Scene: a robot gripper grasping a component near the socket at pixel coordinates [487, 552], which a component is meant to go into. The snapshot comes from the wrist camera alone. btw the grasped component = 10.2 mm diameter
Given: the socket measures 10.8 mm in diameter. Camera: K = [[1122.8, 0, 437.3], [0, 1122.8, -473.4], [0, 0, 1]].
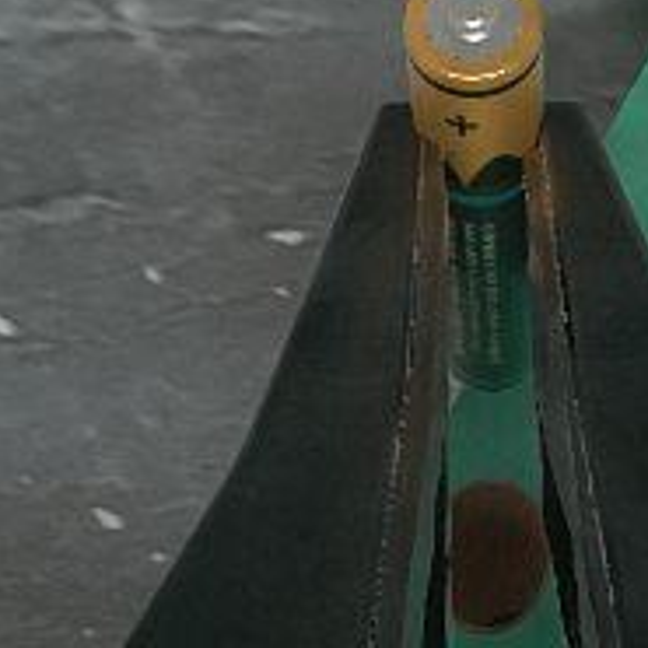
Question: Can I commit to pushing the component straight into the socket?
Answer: Not yet. Swing the component's back end 4° to the left and 10° further from the camera, pivoting on its leading end. Move the component 4 mm to the left and 7 mm nearer to the camera. Then slide it straight in.
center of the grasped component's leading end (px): (490, 333)
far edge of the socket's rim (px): (475, 486)
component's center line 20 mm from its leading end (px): (483, 204)
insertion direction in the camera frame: [0.15, 0.93, 0.33]
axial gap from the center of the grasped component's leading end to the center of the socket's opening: 17 mm
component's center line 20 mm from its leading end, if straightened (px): (459, 170)
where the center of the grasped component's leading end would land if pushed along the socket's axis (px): (514, 459)
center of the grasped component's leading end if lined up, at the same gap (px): (459, 422)
